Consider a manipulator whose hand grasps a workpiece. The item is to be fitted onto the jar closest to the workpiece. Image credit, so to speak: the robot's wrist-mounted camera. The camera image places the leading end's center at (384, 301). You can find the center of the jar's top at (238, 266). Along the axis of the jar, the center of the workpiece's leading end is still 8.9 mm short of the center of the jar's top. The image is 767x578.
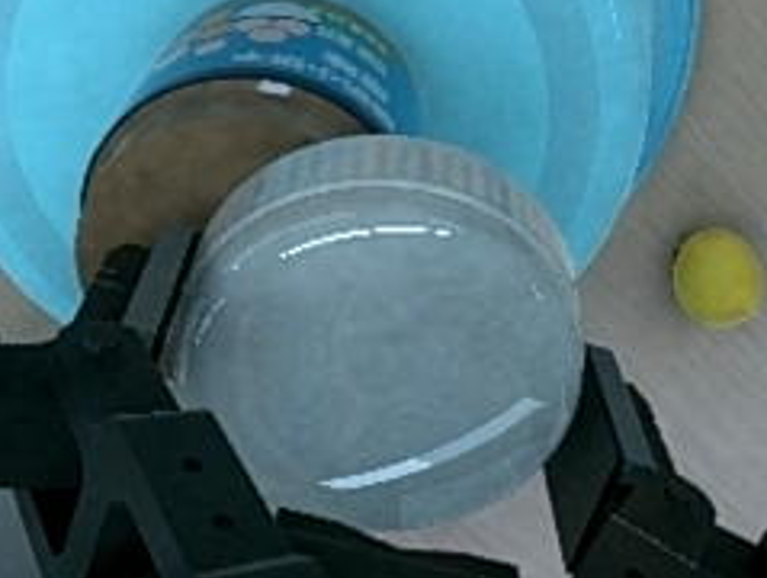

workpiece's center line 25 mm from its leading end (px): (377, 396)
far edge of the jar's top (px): (215, 396)
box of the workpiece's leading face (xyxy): [192, 133, 573, 446]
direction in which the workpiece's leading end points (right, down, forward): [-0.02, -0.42, 0.91]
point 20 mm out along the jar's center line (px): (218, 329)
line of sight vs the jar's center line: 34.1 degrees
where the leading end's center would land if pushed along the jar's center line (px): (387, 274)
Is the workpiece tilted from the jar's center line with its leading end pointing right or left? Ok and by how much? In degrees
left, 1.1 degrees
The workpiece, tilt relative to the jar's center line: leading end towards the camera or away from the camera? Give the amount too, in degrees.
towards, 2.4 degrees
